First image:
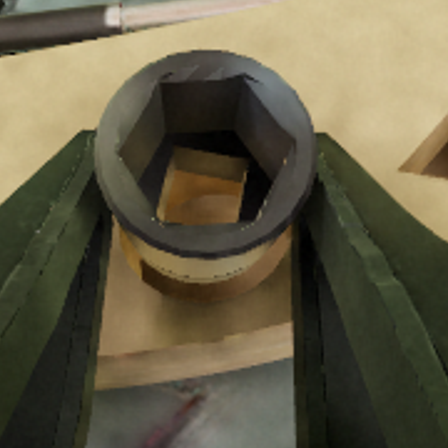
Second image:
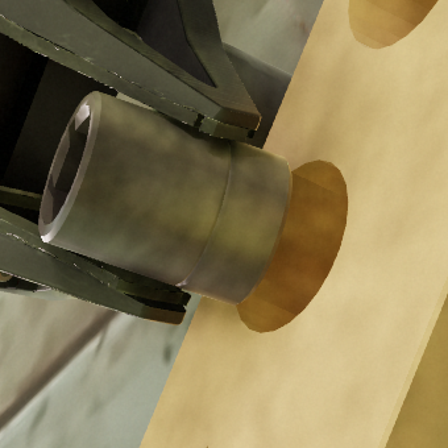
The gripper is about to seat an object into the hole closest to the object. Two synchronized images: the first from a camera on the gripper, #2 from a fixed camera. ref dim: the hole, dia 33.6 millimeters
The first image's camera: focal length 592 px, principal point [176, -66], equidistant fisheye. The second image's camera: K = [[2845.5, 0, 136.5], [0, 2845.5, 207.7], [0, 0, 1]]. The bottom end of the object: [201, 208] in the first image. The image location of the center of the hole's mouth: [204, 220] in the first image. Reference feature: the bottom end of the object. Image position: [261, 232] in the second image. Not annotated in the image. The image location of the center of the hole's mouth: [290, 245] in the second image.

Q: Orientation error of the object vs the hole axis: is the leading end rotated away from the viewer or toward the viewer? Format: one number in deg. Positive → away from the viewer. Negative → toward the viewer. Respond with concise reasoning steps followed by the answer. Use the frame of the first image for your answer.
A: If it were straight, the object would be seen about 25° from end-on
It's seen about 12° from end-on
Its tail end leans 25 - 12 = 13° toward the viewer, so its leading end points away from the viewer
=> +13
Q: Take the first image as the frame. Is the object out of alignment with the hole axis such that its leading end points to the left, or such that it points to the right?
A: left
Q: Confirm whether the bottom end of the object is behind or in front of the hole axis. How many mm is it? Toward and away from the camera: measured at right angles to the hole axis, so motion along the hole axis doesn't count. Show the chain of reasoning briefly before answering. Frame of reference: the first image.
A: The first image: leading end at [201, 208], hole at [204, 220]
The second image: leading end at [261, 232], hole at [290, 245]
Let g be the gap along the axis, d the offset away from the first image's camera, and s the offset to the right in the first image
s ≈ -0.1 mm
In the first image it looks 2.3 mm out along the axis: 0.41 g + 0.91 d = 2.3
In the second image it looks 5.6 mm out along the axis: 0.87 g - 0.49 d - 0.06 s = 5.6
Solving: g = 6.3 mm, d = -0.3 mm
=> 0.3 mm in front
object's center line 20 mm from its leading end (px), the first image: [203, 182]
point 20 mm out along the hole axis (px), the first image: [193, 172]
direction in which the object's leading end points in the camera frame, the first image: [0.02, 0.62, 0.79]
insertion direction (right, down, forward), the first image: [0.13, 0.77, 0.62]
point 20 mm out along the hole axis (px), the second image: [201, 205]
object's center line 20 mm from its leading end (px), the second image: [160, 197]
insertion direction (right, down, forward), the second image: [0.82, 0.37, 0.44]
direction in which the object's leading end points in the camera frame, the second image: [0.92, 0.32, 0.22]
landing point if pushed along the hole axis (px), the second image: [289, 245]
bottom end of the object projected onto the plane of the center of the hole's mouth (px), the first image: [204, 221]
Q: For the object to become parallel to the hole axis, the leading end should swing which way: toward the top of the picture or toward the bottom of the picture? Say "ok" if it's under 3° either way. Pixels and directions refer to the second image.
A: down
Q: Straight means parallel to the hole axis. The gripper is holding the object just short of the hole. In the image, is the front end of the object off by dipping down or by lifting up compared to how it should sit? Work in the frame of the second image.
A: up
